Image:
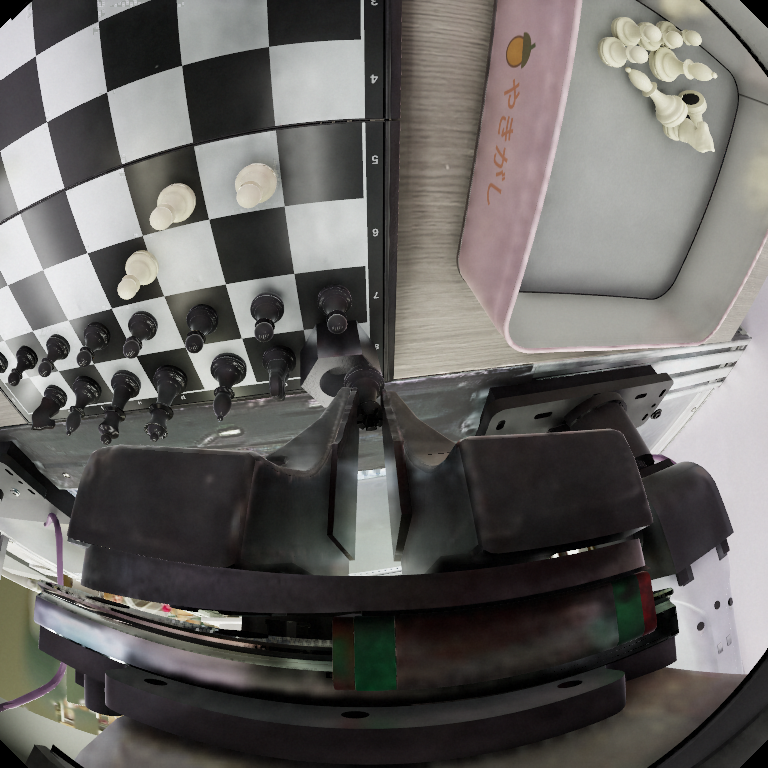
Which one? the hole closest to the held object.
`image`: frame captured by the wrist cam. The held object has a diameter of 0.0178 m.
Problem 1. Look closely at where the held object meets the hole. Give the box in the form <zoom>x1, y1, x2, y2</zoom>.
<zoom>280, 290, 440, 450</zoom>
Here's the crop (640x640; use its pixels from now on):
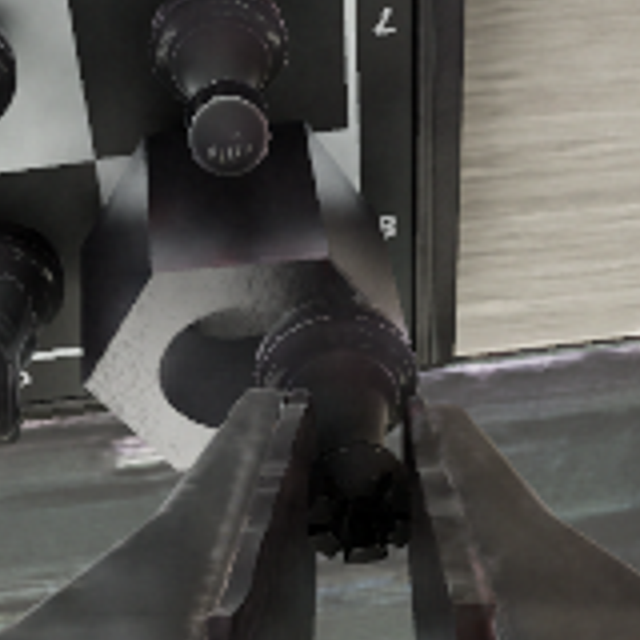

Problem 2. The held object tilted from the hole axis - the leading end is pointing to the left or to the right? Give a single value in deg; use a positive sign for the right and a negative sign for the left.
0

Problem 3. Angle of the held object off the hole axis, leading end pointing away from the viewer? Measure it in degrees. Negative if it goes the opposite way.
+11

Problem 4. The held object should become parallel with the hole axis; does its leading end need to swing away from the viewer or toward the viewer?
Toward

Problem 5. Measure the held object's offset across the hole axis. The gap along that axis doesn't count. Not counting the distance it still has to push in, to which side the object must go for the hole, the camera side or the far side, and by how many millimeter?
To the far side, 7 mm.

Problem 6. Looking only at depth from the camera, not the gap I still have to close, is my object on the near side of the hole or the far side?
It's on the near side.
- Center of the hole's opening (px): [247, 371]
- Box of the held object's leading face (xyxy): [255, 294, 410, 423]
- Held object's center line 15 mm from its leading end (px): [348, 444]
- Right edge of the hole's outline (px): [336, 357]
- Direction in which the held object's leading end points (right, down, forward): [-0.15, -0.58, 0.80]
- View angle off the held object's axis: 35°
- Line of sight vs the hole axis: 46°
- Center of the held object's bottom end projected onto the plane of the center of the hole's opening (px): [325, 318]
